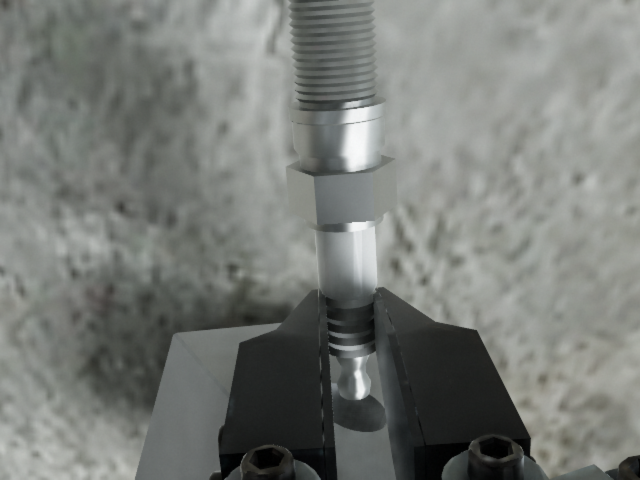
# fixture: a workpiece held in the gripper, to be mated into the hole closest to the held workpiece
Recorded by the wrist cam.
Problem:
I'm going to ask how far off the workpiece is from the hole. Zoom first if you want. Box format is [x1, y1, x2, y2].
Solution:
[230, 100, 610, 480]
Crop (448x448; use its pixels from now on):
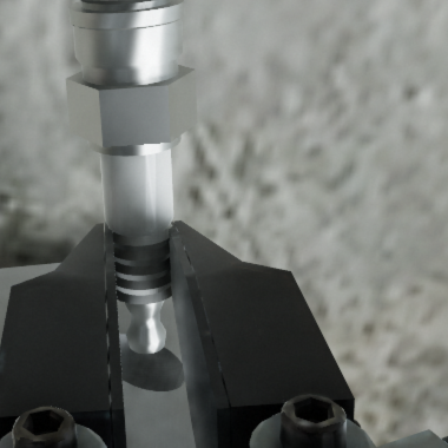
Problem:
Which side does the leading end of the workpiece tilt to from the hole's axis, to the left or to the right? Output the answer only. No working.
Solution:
Right
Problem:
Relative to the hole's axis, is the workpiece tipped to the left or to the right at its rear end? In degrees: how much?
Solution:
21° left
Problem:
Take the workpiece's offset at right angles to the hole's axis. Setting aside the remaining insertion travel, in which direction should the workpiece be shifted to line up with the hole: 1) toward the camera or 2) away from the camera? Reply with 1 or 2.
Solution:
2
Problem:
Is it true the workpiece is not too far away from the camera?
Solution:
Yes
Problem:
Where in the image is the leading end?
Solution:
(146,344)
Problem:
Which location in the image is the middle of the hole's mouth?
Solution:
(142,361)
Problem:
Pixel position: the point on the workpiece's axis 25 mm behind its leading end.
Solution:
(138,198)
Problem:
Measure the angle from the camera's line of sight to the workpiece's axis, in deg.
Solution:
59
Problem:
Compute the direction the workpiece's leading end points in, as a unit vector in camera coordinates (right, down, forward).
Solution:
[0.07, 0.94, 0.33]
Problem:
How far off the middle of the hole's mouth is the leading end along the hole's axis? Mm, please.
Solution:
3.6 mm
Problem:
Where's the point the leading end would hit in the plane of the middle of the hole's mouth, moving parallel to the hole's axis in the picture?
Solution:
(139,363)
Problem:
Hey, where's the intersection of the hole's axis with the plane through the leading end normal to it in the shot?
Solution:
(149,342)
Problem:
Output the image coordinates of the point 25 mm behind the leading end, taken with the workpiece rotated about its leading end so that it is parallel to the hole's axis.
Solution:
(198,205)
